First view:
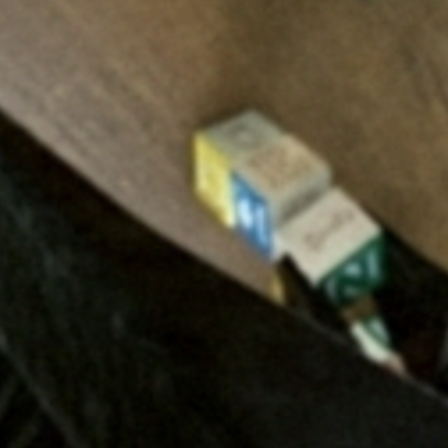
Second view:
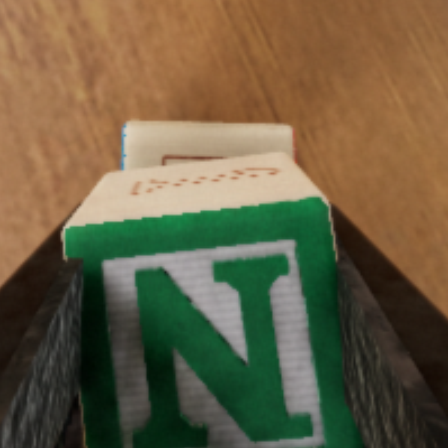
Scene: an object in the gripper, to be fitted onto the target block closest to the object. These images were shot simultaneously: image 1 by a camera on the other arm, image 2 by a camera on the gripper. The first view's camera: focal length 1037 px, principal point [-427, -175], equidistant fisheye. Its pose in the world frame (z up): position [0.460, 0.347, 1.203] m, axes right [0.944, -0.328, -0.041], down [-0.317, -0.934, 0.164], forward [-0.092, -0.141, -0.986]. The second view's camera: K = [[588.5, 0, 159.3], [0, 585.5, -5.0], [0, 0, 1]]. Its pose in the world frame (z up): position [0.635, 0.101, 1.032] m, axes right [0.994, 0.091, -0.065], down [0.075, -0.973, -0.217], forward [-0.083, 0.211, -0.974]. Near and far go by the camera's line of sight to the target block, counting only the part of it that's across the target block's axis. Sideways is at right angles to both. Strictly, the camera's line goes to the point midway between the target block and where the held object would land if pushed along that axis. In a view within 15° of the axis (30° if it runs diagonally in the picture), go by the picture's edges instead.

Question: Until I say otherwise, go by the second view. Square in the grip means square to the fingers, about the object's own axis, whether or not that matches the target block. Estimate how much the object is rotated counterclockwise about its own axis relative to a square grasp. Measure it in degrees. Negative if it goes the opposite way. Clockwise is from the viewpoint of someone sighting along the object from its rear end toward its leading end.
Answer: 7
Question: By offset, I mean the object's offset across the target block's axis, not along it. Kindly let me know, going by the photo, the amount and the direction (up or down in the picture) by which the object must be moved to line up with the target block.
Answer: Up, 5.8 mm
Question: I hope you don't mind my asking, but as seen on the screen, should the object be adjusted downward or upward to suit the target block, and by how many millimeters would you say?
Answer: Upward, 5.8 mm
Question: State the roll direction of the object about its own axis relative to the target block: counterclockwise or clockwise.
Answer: counterclockwise
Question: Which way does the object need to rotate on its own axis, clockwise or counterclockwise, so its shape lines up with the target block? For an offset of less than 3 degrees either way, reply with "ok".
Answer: clockwise
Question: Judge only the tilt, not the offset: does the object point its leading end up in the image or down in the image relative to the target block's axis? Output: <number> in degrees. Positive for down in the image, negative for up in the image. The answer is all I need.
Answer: -7
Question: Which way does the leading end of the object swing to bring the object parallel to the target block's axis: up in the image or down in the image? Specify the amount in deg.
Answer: down, 7 degrees
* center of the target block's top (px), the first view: [302, 215]
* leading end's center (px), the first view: [309, 233]
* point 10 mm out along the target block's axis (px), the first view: [316, 228]
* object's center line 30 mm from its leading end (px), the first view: [352, 280]
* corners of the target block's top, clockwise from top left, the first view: [266, 203], [331, 164], [335, 226], [272, 264]
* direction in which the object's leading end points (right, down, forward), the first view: [-0.01, -0.27, 0.96]
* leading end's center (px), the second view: [207, 257]
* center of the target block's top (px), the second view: [207, 214]
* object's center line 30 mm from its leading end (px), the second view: [210, 352]
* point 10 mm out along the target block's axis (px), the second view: [208, 223]
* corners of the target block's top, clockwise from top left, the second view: [121, 120], [296, 124], [301, 315], [114, 307]
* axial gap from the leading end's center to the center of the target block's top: 4.6 mm
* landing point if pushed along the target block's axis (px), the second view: [207, 251]
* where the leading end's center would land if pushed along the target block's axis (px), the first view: [303, 227]
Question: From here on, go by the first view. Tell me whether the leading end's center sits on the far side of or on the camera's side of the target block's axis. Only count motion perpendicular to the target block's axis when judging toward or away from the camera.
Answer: far side
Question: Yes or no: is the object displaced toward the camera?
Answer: No
